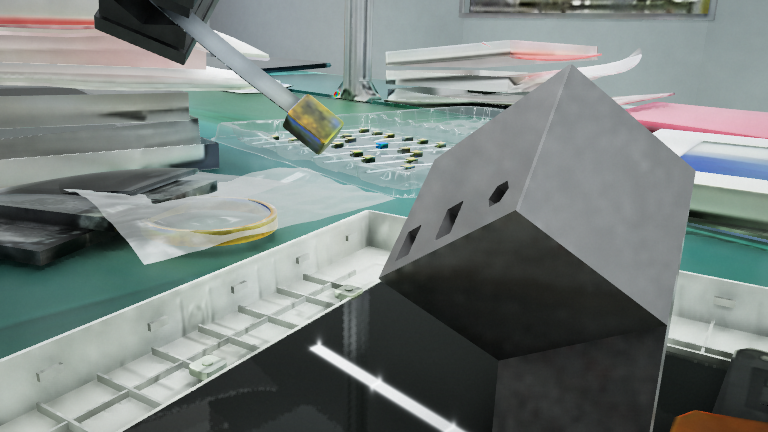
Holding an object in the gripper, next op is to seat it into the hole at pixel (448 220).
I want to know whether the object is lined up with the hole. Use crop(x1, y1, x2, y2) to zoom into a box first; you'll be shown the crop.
crop(170, 0, 550, 380)
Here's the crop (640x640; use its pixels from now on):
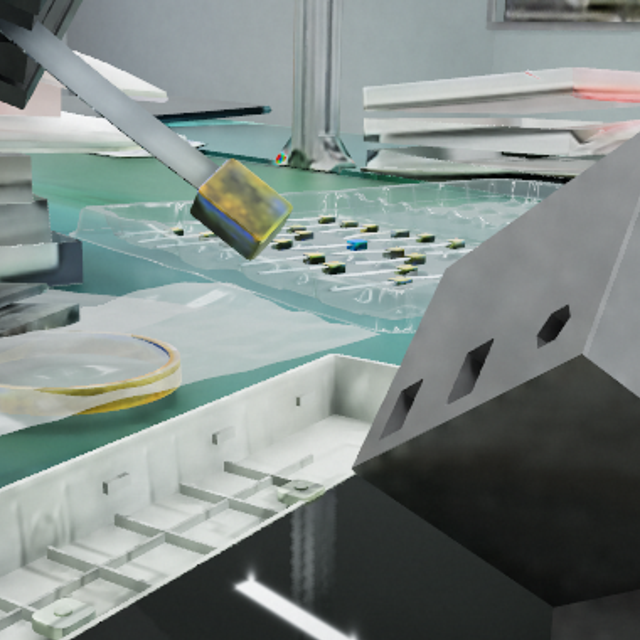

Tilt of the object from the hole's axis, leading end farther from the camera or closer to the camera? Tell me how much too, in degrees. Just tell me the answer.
Closer, 13 degrees

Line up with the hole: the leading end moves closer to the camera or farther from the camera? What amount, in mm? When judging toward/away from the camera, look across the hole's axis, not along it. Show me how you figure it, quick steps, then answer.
Leading end at [273, 235], hole at [469, 371]
Gap along the axis ≈ 32.4 mm
Pushed straight in, it lands at [451, 364]
Its miss has a component of 19.3 px farther from the camera
Scale that way ≈ 2.24 px/mm
Offset = 19.3 / 2.24 = 8.6 mm
Answer: Closer, 8.6 mm

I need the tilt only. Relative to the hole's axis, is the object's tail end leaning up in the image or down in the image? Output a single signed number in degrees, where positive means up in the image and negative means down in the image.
3
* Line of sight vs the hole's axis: 71 degrees
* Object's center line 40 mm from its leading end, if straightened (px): [26, 55]
